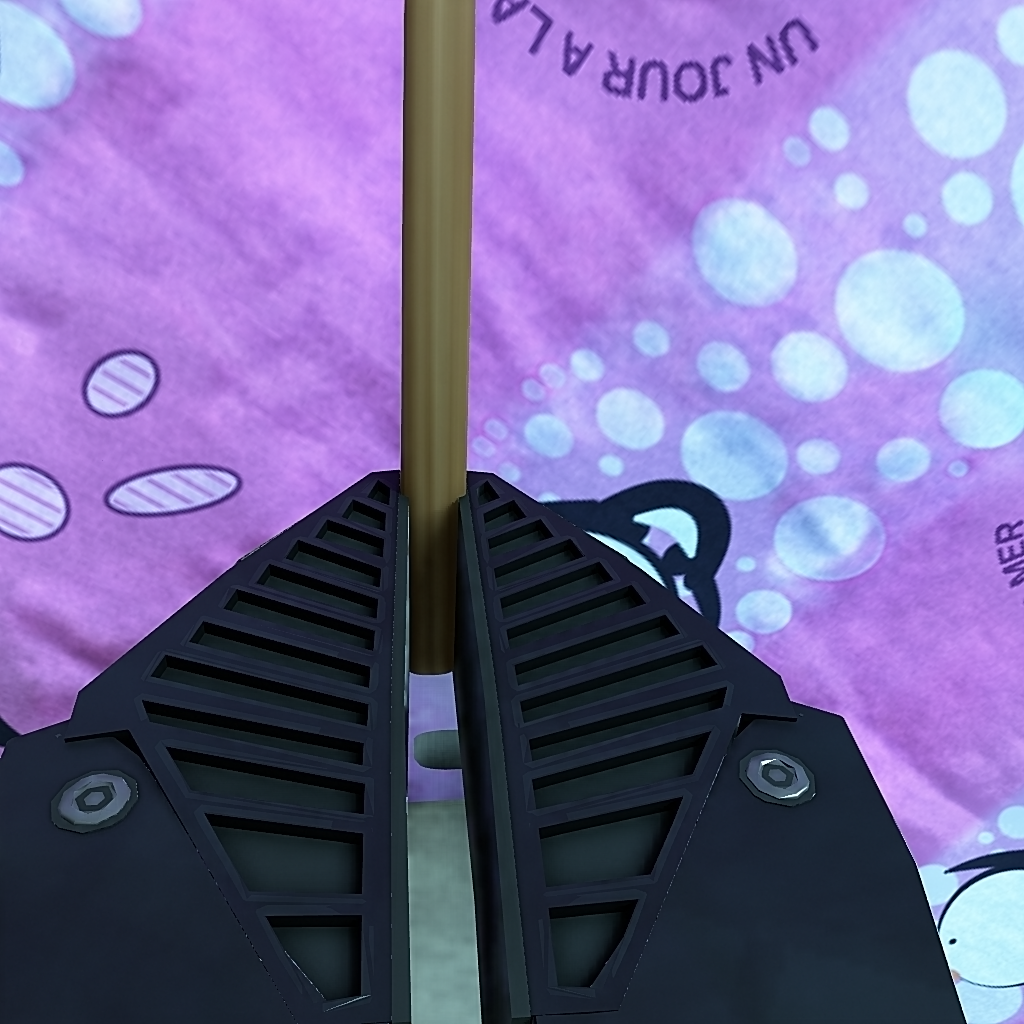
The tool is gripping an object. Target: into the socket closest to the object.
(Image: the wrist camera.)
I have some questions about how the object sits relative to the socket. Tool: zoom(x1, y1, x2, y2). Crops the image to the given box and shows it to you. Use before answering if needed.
zoom(230, 470, 620, 860)
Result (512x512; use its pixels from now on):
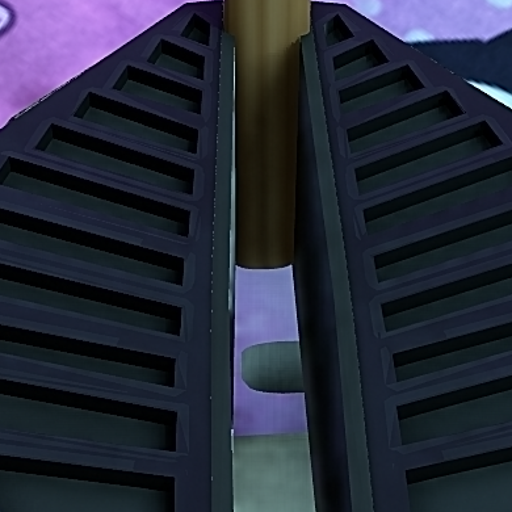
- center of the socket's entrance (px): (292, 366)
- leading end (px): (263, 258)
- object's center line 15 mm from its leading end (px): (265, 128)
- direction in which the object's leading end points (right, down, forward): [-0.05, 0.86, 0.51]
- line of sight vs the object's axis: 50°
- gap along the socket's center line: 12.6 mm
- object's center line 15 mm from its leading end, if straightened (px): (264, 120)
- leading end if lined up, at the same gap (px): (294, 261)
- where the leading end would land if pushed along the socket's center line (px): (263, 363)

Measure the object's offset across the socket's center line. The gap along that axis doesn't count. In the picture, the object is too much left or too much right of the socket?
Too much left

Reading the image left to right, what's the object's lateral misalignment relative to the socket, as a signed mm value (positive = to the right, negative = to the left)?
-2.9 mm

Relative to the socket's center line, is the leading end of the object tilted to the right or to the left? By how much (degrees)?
0°

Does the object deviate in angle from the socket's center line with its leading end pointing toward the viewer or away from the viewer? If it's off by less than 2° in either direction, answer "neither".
away

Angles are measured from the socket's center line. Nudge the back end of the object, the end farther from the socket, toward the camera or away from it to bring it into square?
Away from it
